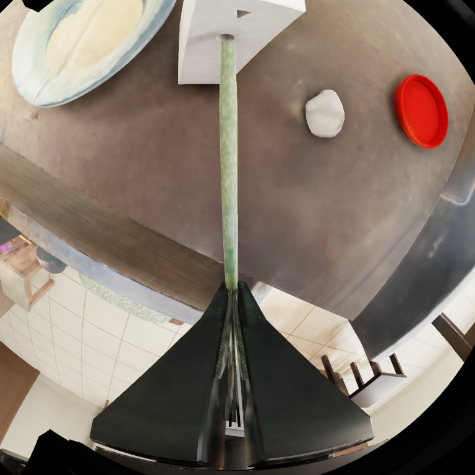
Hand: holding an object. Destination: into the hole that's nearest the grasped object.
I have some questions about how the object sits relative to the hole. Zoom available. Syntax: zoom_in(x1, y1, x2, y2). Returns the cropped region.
zoom_in(160, 0, 300, 140)
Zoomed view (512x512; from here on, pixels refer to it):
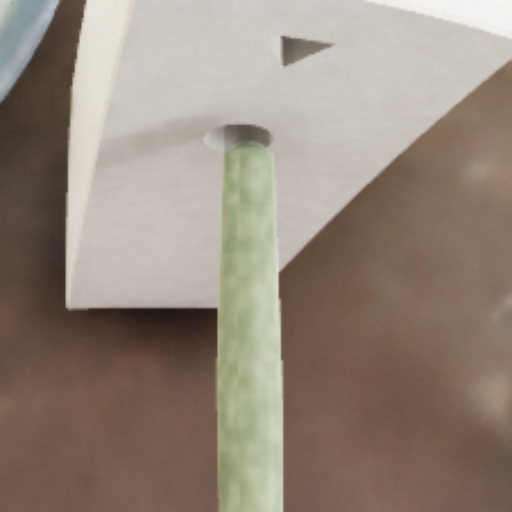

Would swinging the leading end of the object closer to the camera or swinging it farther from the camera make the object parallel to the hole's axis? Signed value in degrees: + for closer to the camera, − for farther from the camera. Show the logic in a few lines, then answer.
If it were straight, the object would be seen about 61° from end-on
It's seen about 70° from end-on
Its rear end leans 70 - 61 = 9° farther from the camera, so its leading end points closer to the camera
Answer: -9

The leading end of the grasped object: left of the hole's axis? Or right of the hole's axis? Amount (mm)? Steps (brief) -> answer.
Leading end at (248, 144), hole at (238, 139)
Gap along the axis ≈ 3.1 mm
Pushed straight in, it lands at (247, 114)
Its miss has a component of 9.2 px right
Scale that way ≈ 12.24 px/mm
Offset = 9.2 / 12.24 = 0.8 mm
Answer: Right, 0.8 mm

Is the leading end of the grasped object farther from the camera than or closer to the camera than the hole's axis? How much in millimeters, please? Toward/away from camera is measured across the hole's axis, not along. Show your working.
Leading end at (248, 144), hole at (238, 139)
Gap along the axis ≈ 3.1 mm
Pushed straight in, it lands at (247, 114)
Its miss has a component of 24.5 px closer to the camera
Scale that way ≈ 5.29 px/mm
Offset = 24.5 / 5.29 = 4.6 mm
Answer: Closer, 4.6 mm
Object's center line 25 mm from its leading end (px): (249, 429)
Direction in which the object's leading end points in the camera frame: [0.00, -0.86, -0.51]
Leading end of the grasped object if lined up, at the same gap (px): (239, 168)
